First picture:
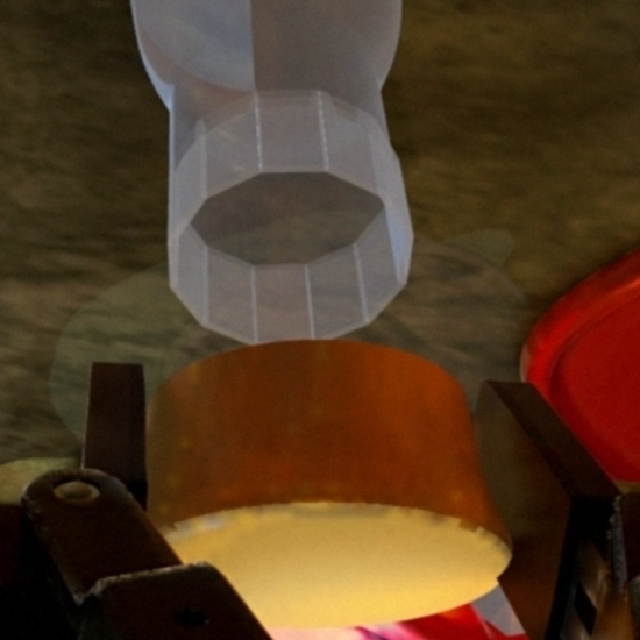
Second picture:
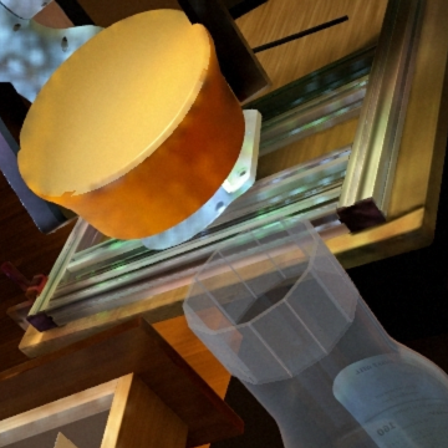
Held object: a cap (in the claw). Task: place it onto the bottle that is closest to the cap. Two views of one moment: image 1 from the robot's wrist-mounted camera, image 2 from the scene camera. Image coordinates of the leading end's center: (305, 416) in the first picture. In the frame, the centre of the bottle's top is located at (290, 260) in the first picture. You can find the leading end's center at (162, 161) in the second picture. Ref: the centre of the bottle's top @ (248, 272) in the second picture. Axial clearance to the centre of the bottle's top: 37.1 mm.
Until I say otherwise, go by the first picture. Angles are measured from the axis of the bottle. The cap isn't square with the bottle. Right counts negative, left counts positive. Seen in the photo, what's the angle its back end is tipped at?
2.1°
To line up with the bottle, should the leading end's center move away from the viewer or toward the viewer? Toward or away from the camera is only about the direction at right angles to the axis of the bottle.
Away
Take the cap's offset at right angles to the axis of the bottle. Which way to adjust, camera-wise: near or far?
Far.
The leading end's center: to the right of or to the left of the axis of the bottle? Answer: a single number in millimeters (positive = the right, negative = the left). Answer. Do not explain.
0.4
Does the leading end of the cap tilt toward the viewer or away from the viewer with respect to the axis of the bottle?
Toward
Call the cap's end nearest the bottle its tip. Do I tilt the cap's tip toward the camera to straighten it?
No.
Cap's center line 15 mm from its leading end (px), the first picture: (309, 515)
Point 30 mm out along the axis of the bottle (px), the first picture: (301, 395)
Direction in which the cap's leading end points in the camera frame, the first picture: [0.01, -0.88, 0.47]
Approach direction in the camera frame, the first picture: [0.01, -0.73, 0.68]
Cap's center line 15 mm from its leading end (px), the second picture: (126, 121)
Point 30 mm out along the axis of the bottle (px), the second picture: (181, 188)
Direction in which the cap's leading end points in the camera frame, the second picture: [0.56, 0.49, 0.67]
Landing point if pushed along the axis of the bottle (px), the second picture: (245, 265)
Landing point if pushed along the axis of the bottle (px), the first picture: (291, 245)
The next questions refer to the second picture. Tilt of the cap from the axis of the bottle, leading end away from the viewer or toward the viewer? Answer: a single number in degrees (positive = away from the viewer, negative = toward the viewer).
15.0
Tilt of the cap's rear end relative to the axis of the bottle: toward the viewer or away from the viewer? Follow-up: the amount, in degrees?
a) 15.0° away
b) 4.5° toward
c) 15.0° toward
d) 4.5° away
c
